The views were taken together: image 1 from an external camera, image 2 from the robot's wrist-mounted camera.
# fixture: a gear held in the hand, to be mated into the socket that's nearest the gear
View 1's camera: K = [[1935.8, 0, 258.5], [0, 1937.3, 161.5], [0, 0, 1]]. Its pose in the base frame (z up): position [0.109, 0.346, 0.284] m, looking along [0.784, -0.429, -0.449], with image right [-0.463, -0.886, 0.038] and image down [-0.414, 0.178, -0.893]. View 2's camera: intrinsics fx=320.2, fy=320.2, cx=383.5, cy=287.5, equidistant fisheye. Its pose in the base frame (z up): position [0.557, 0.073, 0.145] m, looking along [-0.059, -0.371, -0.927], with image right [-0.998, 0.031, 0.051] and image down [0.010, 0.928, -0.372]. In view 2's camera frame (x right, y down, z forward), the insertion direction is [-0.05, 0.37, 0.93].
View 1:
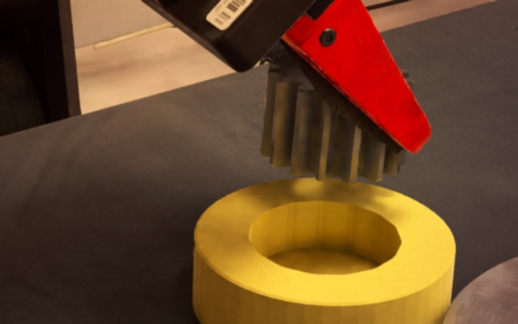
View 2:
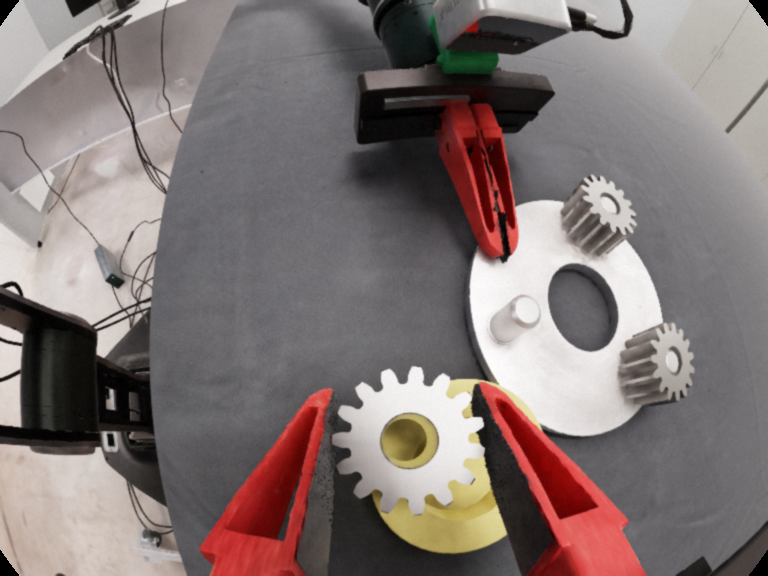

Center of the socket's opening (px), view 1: (324, 236)
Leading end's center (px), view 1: (332, 156)
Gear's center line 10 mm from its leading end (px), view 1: (335, 124)
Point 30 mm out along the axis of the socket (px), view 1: (330, 140)
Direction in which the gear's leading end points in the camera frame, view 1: [-0.08, 0.93, 0.36]
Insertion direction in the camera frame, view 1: [-0.04, 0.89, 0.45]
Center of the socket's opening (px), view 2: (465, 470)
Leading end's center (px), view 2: (404, 439)
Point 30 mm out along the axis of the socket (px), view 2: (494, 485)
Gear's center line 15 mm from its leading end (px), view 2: (407, 440)
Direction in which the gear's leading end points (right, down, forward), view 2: [0.01, 0.45, 0.89]
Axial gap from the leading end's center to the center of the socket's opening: 11 mm
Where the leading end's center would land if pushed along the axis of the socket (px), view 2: (401, 437)
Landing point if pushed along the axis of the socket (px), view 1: (330, 189)

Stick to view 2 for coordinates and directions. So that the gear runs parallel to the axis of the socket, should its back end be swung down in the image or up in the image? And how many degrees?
5° down

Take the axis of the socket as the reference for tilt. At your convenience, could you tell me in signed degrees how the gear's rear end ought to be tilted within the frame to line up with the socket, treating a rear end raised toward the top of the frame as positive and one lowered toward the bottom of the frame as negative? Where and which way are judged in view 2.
-5°

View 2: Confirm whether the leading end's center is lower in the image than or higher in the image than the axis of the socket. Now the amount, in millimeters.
15 mm higher
